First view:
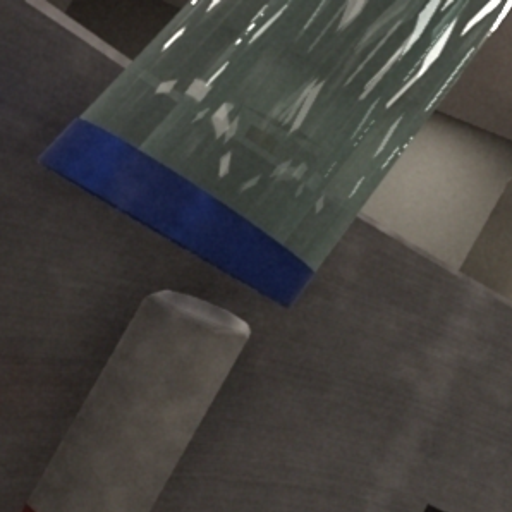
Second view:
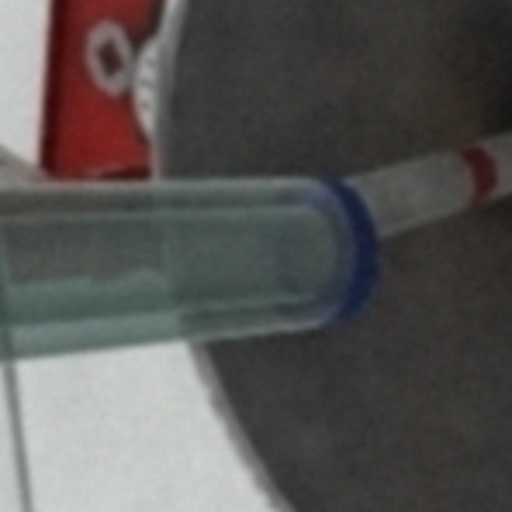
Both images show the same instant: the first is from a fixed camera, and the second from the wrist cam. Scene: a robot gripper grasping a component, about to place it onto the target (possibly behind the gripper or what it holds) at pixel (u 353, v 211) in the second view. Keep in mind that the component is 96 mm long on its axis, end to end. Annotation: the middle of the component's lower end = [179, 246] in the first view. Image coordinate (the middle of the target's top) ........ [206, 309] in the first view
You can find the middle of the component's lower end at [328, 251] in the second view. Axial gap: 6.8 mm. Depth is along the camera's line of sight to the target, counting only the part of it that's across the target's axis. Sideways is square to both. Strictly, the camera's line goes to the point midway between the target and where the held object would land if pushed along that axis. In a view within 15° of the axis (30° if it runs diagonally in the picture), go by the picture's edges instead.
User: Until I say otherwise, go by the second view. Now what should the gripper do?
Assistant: Swing the component's tail end 11° toward the bottom of the picture, pivoting on its leading end. Move the component 6 mm toward the top of the picture and 3 mm nearer to the camera. Then slide it straight on.
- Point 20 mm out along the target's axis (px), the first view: [279, 182]
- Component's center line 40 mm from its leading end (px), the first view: [365, 20]
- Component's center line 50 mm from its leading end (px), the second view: [102, 266]
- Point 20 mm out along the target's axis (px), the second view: [277, 234]
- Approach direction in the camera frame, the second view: [0.64, -0.13, 0.76]
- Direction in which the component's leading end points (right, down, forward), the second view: [0.68, 0.06, 0.73]
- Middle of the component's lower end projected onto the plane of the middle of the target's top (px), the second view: [353, 242]
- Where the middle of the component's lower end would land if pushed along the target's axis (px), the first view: [152, 294]
